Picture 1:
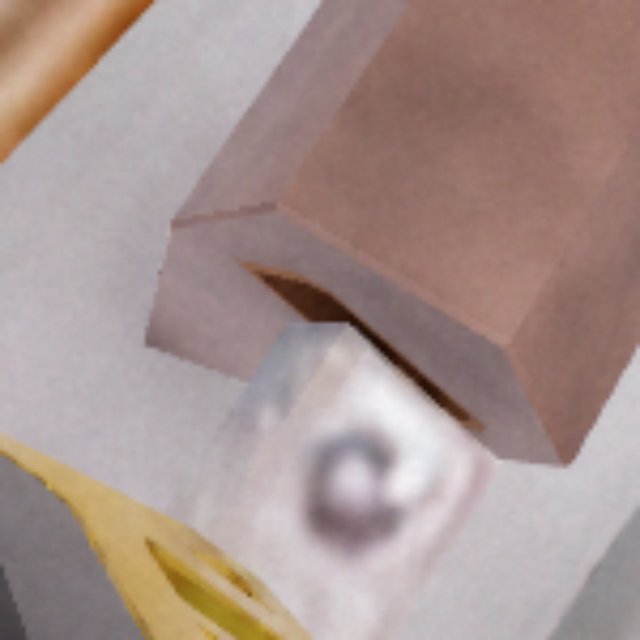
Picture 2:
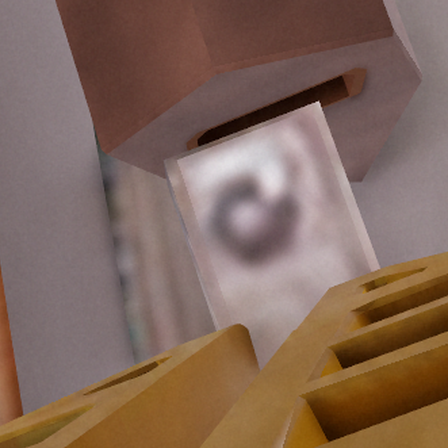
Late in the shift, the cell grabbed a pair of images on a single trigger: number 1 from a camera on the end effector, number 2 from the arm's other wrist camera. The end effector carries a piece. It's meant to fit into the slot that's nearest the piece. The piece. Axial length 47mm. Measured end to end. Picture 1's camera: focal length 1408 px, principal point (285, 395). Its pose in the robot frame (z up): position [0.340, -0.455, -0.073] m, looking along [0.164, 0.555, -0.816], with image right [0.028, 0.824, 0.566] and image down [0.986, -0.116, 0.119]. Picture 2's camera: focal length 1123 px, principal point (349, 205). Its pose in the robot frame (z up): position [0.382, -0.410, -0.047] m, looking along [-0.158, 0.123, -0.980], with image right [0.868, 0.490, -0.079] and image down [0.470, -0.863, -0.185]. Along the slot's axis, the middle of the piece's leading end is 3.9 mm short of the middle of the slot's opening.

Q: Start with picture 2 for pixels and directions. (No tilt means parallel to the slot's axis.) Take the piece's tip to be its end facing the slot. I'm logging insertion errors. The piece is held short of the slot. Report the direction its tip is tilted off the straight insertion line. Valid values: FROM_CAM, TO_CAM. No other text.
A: TO_CAM

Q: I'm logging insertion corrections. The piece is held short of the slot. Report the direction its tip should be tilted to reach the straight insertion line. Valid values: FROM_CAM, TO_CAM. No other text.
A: FROM_CAM

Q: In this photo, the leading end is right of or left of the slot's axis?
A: Left

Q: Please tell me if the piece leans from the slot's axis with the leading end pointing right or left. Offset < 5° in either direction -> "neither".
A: neither

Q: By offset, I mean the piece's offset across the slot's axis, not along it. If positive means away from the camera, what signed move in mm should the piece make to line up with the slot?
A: +11 mm

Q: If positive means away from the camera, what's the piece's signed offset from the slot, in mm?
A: -11 mm
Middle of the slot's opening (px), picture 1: (364, 346)
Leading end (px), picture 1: (408, 383)
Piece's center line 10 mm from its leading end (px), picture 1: (325, 513)
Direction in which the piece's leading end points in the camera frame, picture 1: [0.54, -0.82, 0.21]
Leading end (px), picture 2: (236, 135)
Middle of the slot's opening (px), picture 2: (272, 115)
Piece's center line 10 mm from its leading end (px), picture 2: (272, 239)
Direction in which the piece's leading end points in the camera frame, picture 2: [-0.34, -0.93, 0.16]
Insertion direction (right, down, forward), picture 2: [-0.33, -0.92, 0.20]
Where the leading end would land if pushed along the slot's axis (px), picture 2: (222, 95)
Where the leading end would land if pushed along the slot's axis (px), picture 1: (438, 334)

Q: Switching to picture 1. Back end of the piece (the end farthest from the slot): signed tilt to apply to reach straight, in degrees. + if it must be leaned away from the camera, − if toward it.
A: -2°

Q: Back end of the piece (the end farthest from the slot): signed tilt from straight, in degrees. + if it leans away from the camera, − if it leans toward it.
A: 2°
